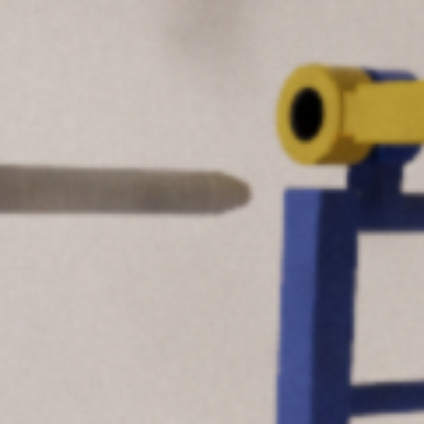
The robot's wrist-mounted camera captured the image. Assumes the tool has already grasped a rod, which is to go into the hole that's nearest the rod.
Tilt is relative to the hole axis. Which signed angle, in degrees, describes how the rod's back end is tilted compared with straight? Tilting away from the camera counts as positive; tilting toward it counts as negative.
-5.8°
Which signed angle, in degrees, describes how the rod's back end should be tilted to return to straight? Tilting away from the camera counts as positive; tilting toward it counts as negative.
+5.8°
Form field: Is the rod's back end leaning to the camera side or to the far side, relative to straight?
The back end leans 5.8° to the camera side.
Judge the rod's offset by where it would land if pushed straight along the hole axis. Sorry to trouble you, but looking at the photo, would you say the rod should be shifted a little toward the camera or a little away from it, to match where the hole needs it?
away
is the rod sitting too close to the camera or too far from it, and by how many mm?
too close to the camera, 3.8 mm
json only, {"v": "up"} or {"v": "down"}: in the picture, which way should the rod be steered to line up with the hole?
{"v": "up"}
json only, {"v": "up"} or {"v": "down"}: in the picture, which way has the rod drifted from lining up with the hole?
{"v": "down"}
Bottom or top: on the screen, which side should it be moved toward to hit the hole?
top
